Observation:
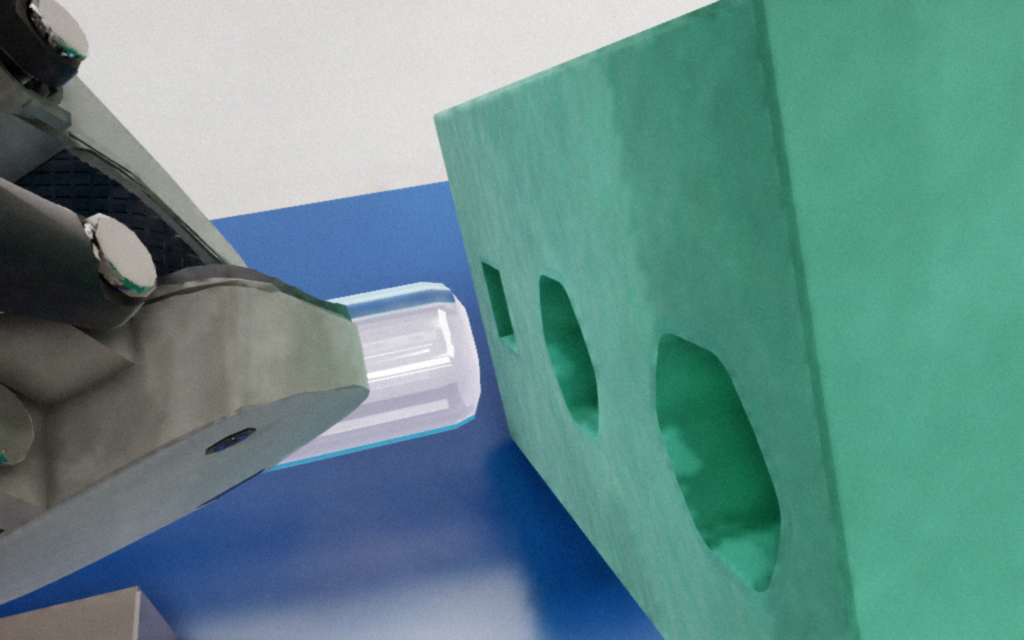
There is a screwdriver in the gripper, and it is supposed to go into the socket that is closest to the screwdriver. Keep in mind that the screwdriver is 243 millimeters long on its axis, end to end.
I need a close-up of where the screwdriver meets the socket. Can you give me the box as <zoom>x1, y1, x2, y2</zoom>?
<zoom>210, 80, 710, 580</zoom>
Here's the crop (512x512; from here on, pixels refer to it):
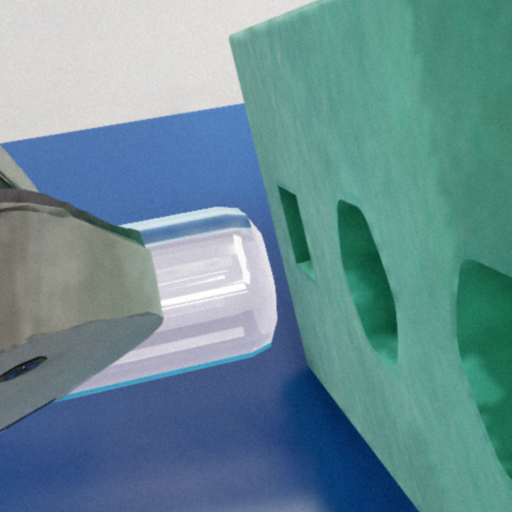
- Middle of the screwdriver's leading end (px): [266, 274]
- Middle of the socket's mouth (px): [366, 282]
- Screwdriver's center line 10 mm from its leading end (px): [200, 287]
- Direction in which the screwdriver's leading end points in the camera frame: [0.96, -0.20, 0.21]
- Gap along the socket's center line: 17 mm
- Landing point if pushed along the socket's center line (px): [371, 244]
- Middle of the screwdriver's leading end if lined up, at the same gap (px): [268, 310]

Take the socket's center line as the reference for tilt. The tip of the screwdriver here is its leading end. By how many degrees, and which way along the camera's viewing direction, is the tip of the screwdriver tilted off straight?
2° away from the camera

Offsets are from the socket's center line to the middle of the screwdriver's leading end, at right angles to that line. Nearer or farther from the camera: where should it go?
farther

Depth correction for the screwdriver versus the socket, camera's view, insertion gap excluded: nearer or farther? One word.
farther

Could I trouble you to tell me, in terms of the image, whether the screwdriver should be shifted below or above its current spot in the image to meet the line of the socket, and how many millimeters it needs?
Below, 6 mm

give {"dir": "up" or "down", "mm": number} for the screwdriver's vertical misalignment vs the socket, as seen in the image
{"dir": "up", "mm": 6}

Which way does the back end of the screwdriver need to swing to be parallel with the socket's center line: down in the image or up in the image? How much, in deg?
Down, 4°

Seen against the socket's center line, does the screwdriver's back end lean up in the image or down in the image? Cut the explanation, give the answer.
Up
